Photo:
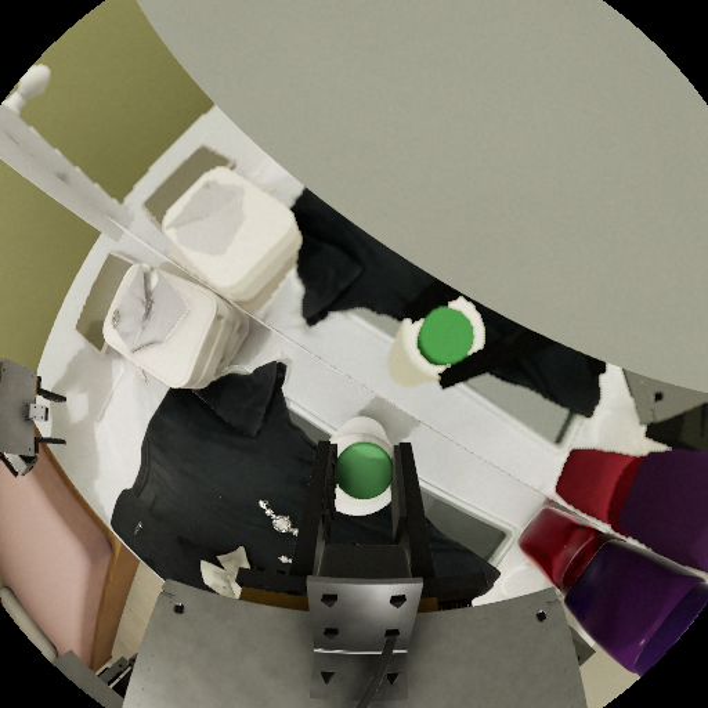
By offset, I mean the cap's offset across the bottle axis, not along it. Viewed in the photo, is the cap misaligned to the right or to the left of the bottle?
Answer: Right
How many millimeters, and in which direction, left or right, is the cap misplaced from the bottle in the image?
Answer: 4.7 mm, right
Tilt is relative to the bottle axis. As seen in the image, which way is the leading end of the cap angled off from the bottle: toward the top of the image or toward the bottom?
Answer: bottom
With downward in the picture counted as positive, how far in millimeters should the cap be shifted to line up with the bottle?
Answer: +16.2 mm
